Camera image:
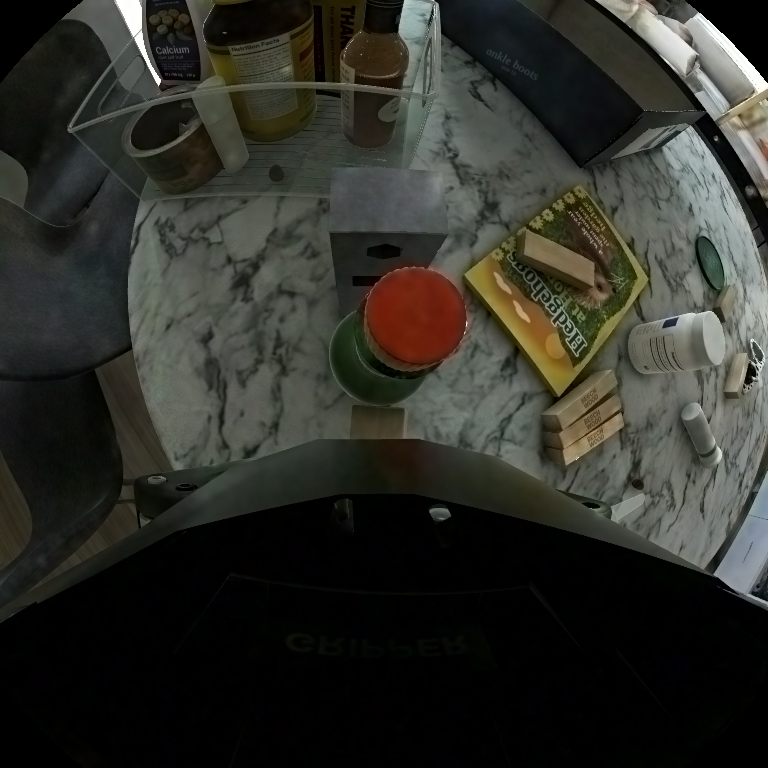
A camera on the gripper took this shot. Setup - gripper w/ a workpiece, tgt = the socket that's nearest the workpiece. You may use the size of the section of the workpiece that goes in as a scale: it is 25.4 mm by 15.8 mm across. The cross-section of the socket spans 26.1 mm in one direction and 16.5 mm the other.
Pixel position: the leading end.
(380, 408)

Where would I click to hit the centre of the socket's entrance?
(377, 281)

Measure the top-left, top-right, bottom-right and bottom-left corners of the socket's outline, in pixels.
(352, 276), (404, 276), (399, 286), (352, 286)

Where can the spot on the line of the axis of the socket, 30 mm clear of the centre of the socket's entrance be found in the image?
(378, 337)

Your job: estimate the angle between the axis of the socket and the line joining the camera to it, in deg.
71

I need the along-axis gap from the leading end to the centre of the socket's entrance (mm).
65

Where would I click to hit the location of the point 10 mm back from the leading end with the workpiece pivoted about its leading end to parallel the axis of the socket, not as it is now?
(381, 428)

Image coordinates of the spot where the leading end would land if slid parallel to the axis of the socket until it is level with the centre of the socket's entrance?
(377, 278)

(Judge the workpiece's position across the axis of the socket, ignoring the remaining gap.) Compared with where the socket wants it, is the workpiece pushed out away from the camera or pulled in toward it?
Pulled in

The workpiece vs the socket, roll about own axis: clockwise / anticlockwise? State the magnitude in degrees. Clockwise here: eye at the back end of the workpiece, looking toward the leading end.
15° anticlockwise

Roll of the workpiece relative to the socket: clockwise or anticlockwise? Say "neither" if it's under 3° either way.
anticlockwise

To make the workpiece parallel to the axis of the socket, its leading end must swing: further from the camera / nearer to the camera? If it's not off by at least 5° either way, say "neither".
nearer

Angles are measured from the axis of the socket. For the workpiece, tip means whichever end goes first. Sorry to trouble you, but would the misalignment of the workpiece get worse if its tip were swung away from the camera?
Yes

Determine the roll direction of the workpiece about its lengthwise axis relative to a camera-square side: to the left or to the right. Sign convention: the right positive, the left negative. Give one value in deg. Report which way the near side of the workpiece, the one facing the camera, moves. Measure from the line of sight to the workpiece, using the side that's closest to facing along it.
-10

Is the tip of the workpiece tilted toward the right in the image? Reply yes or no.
yes

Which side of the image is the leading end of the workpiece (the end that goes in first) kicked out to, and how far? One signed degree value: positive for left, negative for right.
-6°

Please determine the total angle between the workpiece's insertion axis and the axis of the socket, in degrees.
12
